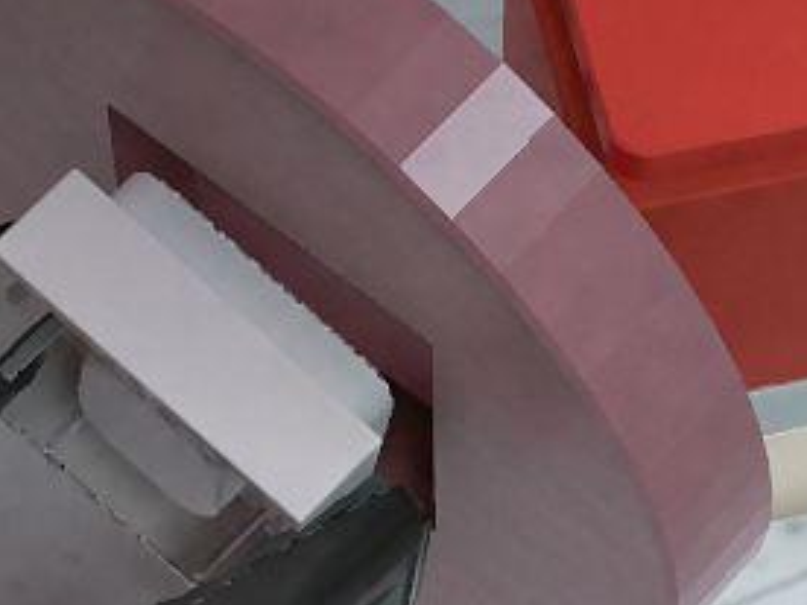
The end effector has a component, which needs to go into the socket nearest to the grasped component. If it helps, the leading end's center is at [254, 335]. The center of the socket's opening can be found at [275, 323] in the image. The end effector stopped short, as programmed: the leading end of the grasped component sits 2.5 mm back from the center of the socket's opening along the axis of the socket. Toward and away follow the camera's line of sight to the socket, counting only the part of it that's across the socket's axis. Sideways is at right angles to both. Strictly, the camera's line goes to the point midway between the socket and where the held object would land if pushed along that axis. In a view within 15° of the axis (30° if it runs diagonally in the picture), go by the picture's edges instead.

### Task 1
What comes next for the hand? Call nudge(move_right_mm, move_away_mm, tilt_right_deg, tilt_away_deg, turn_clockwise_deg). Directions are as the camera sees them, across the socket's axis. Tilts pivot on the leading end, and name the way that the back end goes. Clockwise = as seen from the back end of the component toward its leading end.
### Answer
nudge(0.5, 1.5, 1, -1, -10)

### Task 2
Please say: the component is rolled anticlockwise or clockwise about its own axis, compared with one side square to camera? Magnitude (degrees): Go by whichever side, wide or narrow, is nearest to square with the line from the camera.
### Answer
anticlockwise, 11°

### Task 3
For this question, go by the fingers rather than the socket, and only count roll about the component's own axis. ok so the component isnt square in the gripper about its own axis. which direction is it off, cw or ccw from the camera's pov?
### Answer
cw
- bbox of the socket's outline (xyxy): [106, 101, 435, 532]
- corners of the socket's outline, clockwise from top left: [106, 101], [432, 343], [435, 532], [131, 304]
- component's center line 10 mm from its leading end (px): [168, 420]
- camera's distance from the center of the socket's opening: 43.0 cm
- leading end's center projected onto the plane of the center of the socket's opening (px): [275, 314]
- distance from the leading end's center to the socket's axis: 1.6 mm
